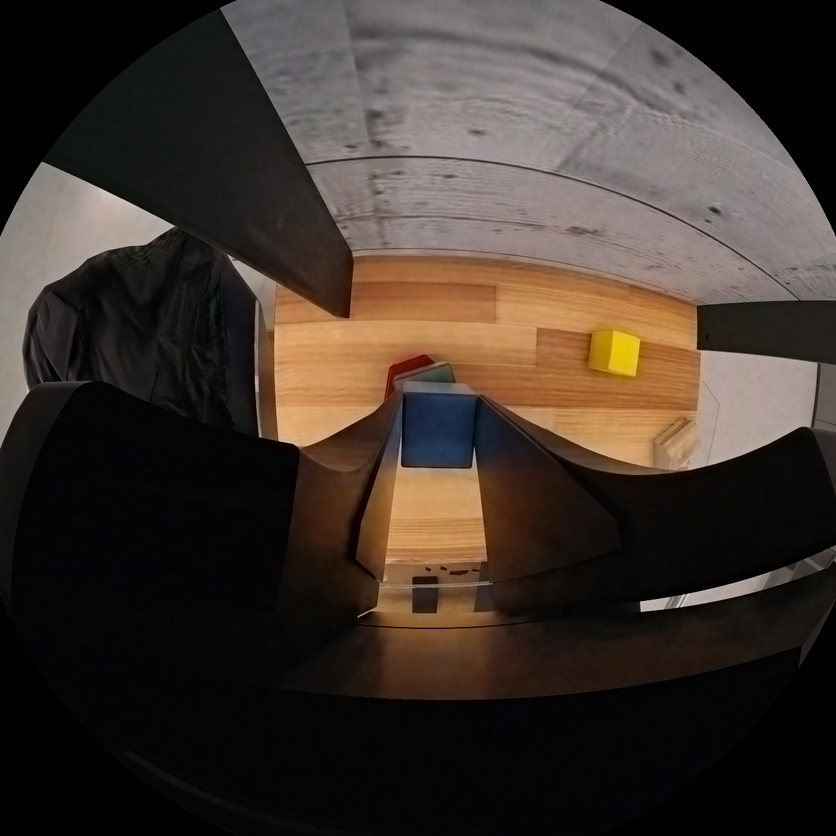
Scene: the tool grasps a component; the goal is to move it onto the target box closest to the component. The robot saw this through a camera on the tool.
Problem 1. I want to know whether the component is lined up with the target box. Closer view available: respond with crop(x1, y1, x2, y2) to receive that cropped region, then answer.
crop(330, 310, 510, 490)
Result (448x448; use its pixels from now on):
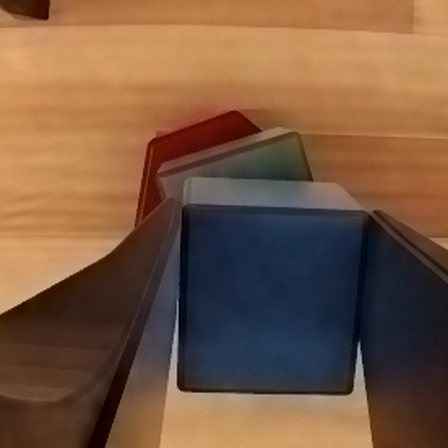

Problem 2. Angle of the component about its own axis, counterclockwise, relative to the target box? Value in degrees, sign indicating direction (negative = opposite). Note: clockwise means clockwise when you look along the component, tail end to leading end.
-19

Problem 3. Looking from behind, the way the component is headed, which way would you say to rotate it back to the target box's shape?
Counterclockwise.

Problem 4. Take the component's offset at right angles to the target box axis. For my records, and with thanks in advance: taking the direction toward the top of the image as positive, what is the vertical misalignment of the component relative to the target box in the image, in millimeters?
-6 mm

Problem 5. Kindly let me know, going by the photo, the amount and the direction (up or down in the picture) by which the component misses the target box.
Down, 6 mm

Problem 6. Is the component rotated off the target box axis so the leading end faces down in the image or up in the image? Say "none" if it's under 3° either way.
up

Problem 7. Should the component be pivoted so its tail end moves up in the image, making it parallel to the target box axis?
yes

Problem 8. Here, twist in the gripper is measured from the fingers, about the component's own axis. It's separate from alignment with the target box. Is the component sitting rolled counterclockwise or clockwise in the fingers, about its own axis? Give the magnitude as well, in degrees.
counterclockwise, 1°
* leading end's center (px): [259, 259]
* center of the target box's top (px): [248, 223]
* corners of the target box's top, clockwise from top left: [152, 174], [299, 128], [340, 271], [197, 315]
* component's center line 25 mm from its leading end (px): [270, 301]
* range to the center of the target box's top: 15.0 cm
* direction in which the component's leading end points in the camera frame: [-0.02, -0.27, 0.96]
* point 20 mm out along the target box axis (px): [256, 241]

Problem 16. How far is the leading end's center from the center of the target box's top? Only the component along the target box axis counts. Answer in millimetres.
Hard to tell from nearly end-on: roughly 0 to 9 mm. A look from the side would help.
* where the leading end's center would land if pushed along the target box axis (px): [256, 254]
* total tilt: 4°
